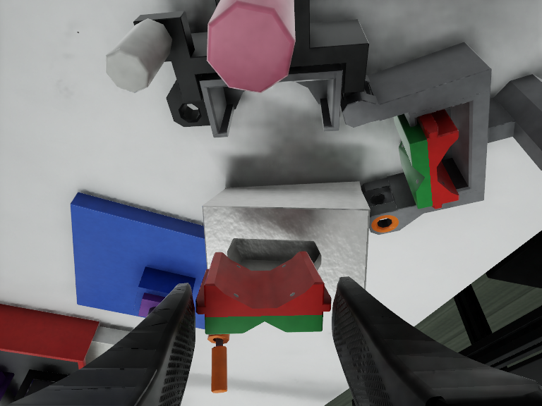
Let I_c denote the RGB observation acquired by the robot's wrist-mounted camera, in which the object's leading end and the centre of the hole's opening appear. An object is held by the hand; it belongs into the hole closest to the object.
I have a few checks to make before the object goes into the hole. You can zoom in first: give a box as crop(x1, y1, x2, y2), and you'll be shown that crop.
crop(170, 150, 370, 350)
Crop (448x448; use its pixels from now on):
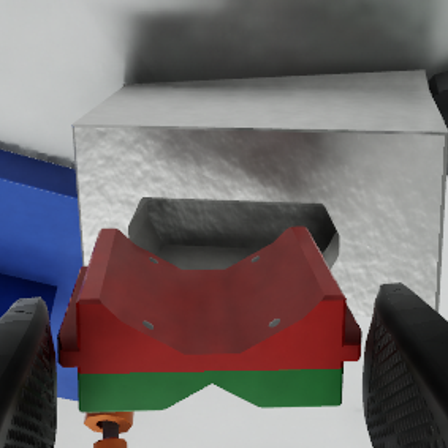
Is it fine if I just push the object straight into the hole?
Not yet. Tilt the object's rear end 10° to the left and 9° further from the camera, pivoting on its leading end. Shift the object 3 mm to the right and 2 mm further from the camera. Then slide it straight in.
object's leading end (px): (203, 271)
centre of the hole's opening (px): (231, 240)
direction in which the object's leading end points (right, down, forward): [-0.07, -0.17, 0.98]
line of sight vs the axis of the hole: 26°
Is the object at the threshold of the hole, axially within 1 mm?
no
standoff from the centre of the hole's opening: 23 mm
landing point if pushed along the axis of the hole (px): (222, 226)
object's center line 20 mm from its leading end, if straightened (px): (183, 321)
